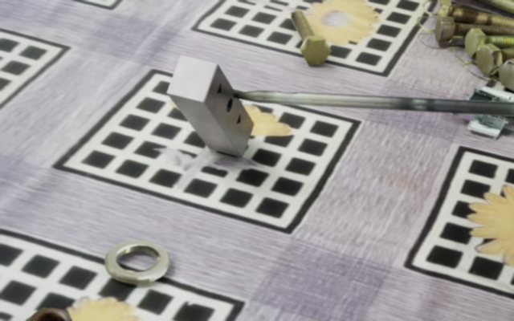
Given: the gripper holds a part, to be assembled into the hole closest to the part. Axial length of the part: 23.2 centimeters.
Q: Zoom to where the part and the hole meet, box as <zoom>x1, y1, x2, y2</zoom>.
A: <zoom>210, 60, 310, 160</zoom>
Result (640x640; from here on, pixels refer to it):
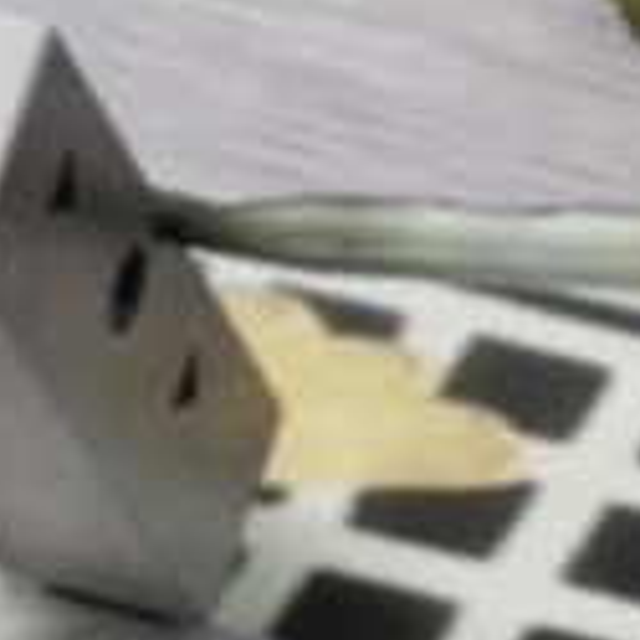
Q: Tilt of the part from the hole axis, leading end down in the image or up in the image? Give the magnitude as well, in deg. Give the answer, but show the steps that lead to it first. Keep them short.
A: Leading end at (157, 225)
30 mm back along its center line: (492, 245)
If it were straight, that would be at (512, 314)
The difference has a component of 61.5 px up in the image
At about 13.06 px/mm, that's 61.5 / 13.06 = 4.7 mm
Its tail end leans asin(4.7 / 30) = 9° that way, so its leading end points down in the image
So: Down, 9°
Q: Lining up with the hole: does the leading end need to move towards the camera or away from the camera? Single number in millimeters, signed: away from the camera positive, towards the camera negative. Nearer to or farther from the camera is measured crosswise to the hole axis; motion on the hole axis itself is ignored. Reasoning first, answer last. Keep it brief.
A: Leading end at (157, 225), hole at (128, 290)
Gap along the axis ≈ 0.7 mm
Pushed straight in, it lands at (149, 223)
Its miss has a component of 5.1 px away from the camera
Scale that way ≈ 4.09 px/mm
Offset = 5.1 / 4.09 = 1.2 mm
So: -1.2
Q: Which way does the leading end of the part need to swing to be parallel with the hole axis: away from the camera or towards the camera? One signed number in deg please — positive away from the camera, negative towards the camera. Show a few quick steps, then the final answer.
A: If it were straight, the part would be seen about 71° from end-on
It's seen about 59° from end-on
Its tail end leans 71 - 59 = 12° towards the camera, so its leading end points away from the camera
So: -12
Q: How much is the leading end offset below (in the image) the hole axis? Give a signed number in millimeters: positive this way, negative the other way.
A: -5.4
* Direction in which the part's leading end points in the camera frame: [-0.87, -0.08, 0.49]
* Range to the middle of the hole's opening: 57.2 cm
